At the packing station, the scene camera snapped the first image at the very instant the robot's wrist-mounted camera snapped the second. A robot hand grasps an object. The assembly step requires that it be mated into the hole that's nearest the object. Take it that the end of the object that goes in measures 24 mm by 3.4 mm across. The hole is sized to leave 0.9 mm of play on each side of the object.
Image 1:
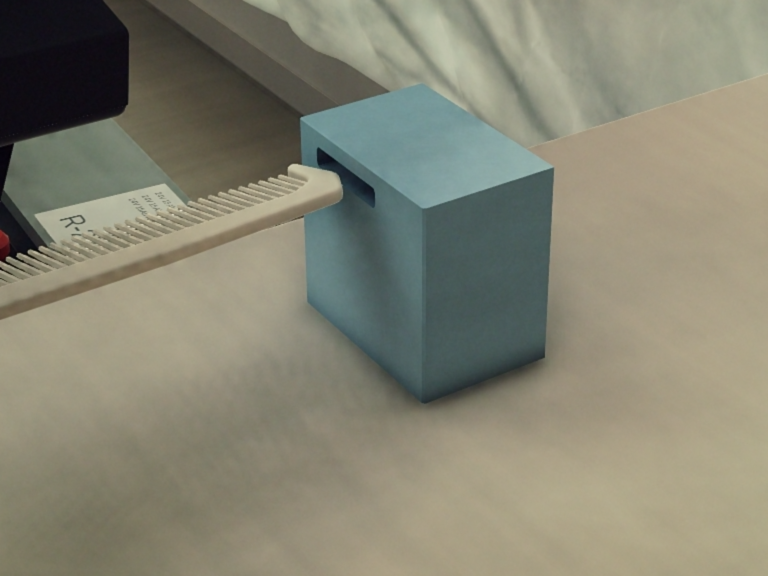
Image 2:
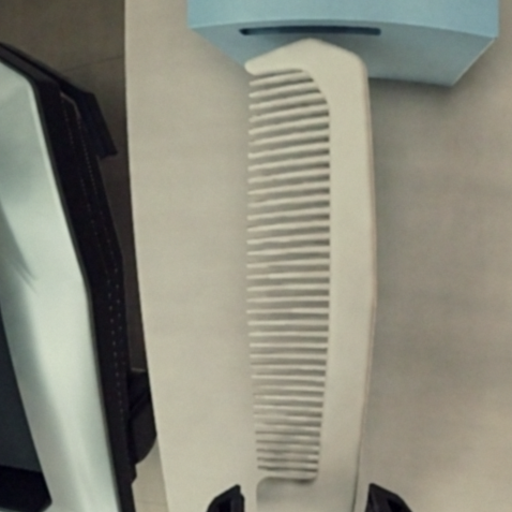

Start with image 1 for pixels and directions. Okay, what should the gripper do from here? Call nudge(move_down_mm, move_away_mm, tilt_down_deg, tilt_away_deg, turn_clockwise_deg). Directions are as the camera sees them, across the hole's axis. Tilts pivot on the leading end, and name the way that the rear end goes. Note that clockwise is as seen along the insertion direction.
nudge(0.4, 0.2, 0, 0, 8)
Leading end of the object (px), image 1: [336, 177]
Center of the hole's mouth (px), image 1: [345, 177]
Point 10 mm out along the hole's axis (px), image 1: [308, 188]
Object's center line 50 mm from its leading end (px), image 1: [139, 238]
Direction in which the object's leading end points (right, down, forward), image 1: [0.84, -0.29, 0.45]
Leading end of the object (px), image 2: [308, 39]
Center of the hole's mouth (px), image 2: [309, 29]
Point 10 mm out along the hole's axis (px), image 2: [309, 75]
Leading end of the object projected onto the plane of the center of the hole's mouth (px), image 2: [308, 28]
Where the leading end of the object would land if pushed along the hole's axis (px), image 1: [345, 175]
